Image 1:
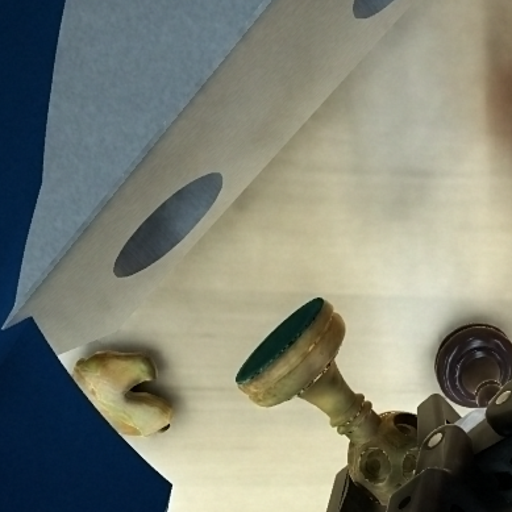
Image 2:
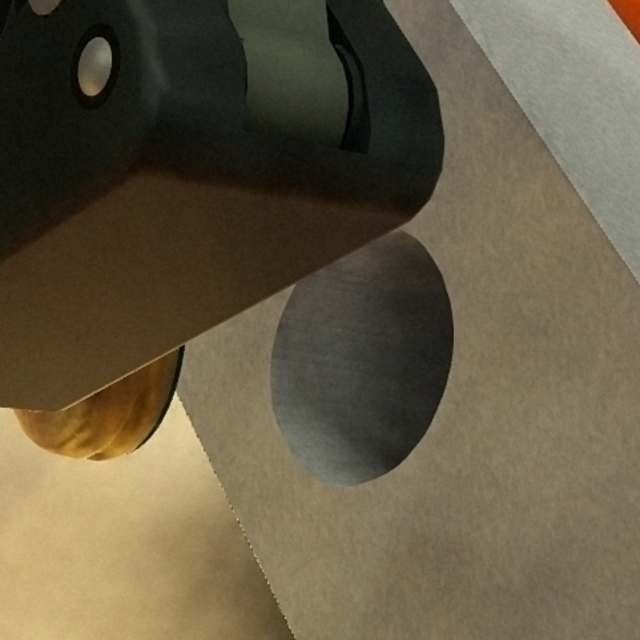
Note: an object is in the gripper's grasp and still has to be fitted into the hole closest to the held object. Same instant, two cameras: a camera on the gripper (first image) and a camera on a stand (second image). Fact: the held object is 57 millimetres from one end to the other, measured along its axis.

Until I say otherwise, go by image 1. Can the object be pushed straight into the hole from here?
No. Swing the object's tail end 10.5° toward the camera, pivoting on its leading end. Shift the object 2.9 mm toward the camera. Then guide it straight in.
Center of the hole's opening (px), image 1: (170, 226)
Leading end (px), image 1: (277, 338)
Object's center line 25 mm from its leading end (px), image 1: (345, 408)
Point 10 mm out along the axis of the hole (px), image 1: (203, 260)
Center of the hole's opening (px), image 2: (358, 356)
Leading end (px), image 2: (127, 328)
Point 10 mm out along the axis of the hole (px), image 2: (298, 345)
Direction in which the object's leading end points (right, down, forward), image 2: [0.82, 0.06, 0.57]
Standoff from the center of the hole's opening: 34.0 mm
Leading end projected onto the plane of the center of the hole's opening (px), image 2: (343, 365)
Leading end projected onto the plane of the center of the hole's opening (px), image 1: (172, 228)

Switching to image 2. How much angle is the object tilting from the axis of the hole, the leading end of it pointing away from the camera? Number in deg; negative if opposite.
-8.8

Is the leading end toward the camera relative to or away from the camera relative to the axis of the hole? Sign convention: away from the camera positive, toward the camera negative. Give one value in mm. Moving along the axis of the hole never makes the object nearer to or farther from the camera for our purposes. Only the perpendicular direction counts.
2.5

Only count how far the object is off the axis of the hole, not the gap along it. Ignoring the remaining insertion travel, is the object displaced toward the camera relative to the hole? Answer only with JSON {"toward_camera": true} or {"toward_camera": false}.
{"toward_camera": false}
